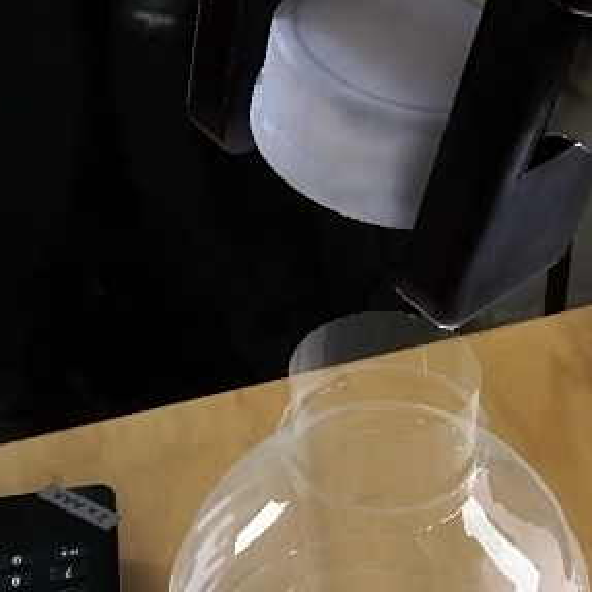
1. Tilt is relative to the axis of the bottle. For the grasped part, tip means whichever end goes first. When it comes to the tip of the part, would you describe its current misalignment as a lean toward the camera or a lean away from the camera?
Away
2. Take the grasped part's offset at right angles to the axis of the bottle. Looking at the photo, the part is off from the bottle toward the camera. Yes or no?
Yes
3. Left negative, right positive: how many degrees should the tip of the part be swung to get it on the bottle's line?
12°
